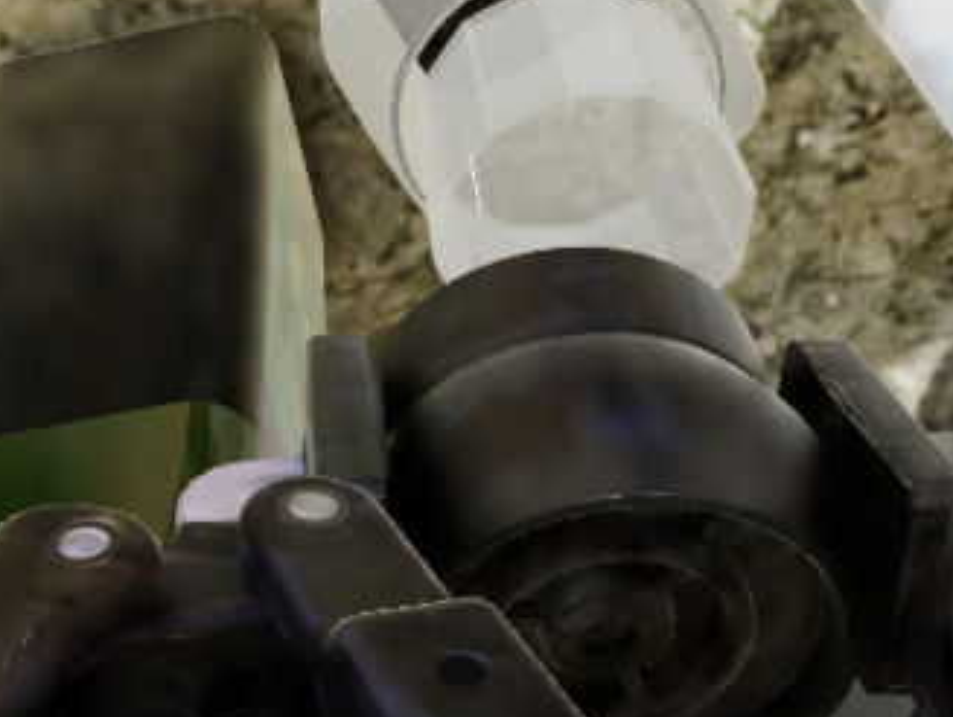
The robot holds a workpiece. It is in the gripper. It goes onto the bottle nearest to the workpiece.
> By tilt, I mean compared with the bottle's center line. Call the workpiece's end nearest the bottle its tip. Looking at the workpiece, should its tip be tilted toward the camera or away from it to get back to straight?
away
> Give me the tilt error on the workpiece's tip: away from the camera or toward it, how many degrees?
Toward the camera, 2.1°
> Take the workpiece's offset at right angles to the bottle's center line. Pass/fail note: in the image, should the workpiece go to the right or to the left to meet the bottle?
To the right
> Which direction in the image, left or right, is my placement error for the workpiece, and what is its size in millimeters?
Left, 10 mm
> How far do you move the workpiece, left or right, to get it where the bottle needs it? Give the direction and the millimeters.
10 mm right
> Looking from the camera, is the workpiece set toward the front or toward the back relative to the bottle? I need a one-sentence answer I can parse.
It is set toward the back.
